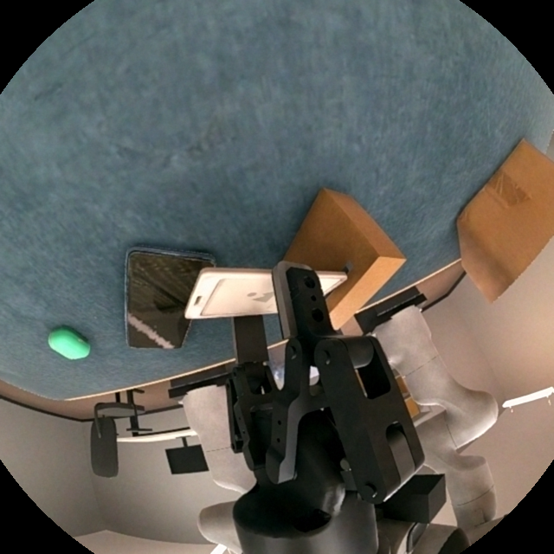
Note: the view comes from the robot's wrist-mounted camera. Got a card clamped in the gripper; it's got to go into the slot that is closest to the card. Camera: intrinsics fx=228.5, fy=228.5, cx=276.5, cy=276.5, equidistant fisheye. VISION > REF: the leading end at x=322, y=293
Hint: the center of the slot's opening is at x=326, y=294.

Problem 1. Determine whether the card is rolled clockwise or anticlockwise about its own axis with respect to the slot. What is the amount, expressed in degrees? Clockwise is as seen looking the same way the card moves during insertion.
Clockwise, 12 degrees
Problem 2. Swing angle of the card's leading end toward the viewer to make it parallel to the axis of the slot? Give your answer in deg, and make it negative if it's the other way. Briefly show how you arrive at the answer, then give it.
If it were straight, the card would be seen about 50° from end-on
It's seen about 46° from end-on
Its tail end leans 50 - 46 = 4° toward the viewer, so its leading end points away from the viewer
=> 4
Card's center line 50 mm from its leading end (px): x=262, y=295
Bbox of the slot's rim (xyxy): [308, 265, 349, 317]
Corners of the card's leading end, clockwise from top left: x=301, y=305, x=346, y=272, x=348, y=278, x=303, y=310
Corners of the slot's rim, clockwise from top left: x=345, y=265, x=349, y=271, x=310, y=317, x=308, y=312
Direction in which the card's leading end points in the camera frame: [0.84, 0.01, 0.54]
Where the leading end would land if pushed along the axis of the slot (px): x=325, y=293
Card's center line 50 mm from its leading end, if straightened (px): x=260, y=296
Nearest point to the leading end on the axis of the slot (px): x=323, y=294
